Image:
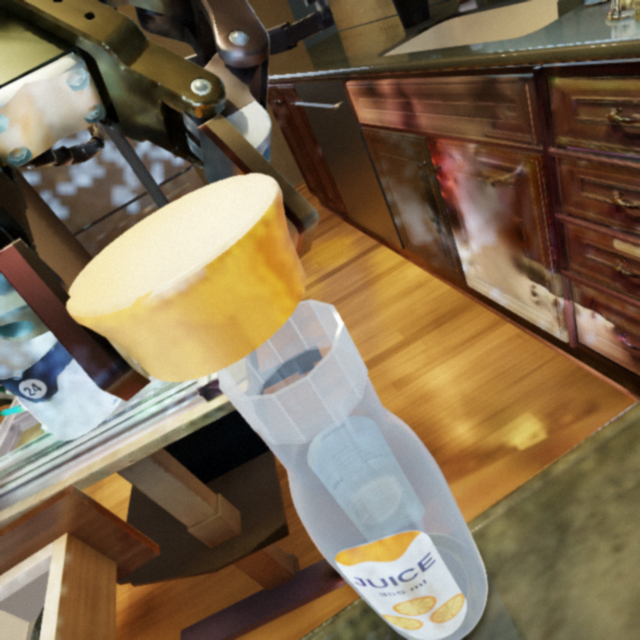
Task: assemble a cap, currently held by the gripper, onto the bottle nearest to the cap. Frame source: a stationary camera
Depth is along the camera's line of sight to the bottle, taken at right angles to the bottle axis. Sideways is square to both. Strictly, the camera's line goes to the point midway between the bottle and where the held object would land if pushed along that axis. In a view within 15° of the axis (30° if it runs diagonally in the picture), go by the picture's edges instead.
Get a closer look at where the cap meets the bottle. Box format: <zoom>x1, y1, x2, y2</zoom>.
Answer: <zoom>30, 220, 390, 580</zoom>
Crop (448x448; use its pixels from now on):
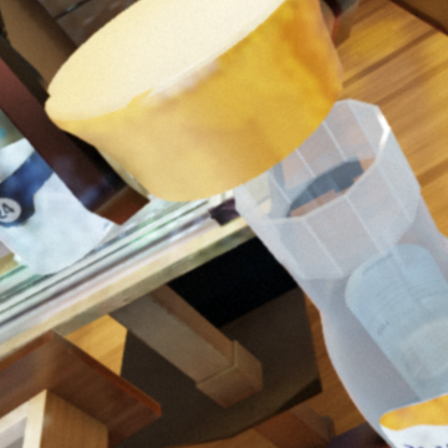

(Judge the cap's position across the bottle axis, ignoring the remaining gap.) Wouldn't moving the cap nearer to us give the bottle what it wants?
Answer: No

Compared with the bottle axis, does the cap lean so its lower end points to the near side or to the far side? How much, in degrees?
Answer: 0 degrees
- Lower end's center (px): (242, 116)
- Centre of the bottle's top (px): (308, 155)
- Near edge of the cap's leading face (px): (273, 168)
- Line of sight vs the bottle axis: 57 degrees
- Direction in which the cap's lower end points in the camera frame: [0.41, 0.73, 0.55]
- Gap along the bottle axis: 22.1 mm
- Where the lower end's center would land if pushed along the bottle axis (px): (294, 189)
